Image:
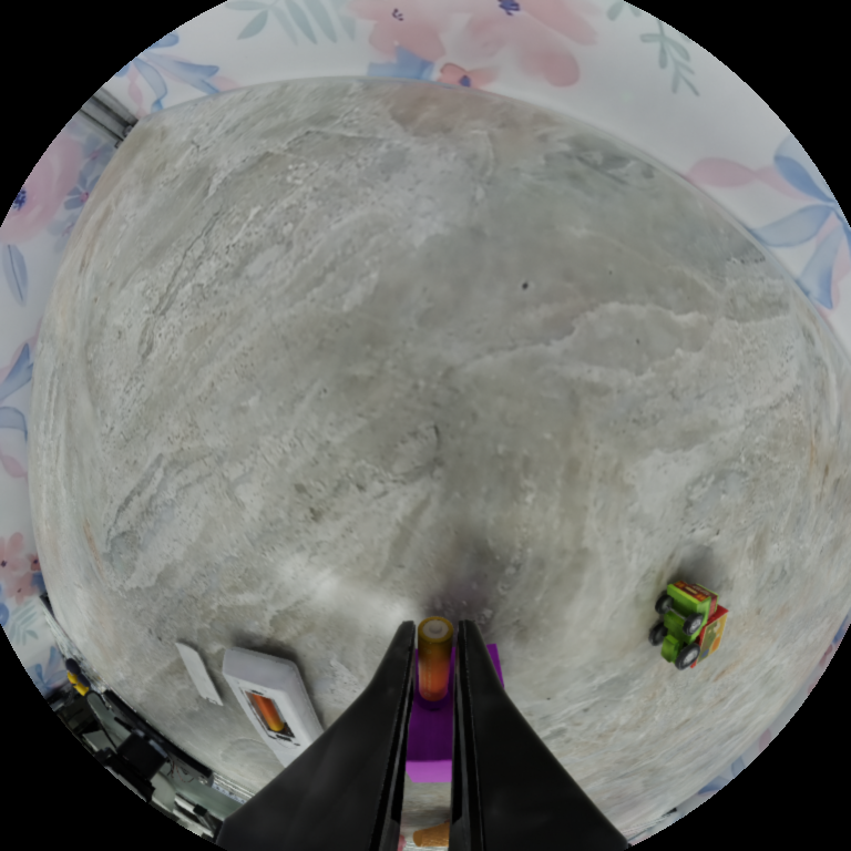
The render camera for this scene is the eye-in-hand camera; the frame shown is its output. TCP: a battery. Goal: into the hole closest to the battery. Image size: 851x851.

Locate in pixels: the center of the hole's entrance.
[432, 696]
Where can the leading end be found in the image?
[433, 690]
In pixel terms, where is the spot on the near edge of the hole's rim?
[434, 710]
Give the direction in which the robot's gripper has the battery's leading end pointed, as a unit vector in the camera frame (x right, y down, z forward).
[0.00, 0.96, 0.29]
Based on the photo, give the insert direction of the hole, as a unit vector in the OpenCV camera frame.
[0.07, 0.96, 0.27]
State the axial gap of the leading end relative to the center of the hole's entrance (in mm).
1.6 mm
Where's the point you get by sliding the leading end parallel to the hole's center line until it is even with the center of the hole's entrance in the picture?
[433, 692]
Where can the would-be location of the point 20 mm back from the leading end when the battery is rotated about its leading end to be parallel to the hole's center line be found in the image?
[430, 665]
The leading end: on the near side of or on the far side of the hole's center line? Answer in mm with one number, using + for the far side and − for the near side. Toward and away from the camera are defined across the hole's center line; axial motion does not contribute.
2.0
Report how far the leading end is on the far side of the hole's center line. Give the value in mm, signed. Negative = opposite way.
2.0
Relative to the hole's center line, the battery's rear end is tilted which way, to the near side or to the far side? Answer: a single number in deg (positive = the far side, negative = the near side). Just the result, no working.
-1
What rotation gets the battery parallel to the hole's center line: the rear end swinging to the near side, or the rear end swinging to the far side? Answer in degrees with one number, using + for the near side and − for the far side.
-1
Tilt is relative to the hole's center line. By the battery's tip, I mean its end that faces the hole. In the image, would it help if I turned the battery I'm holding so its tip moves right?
Yes
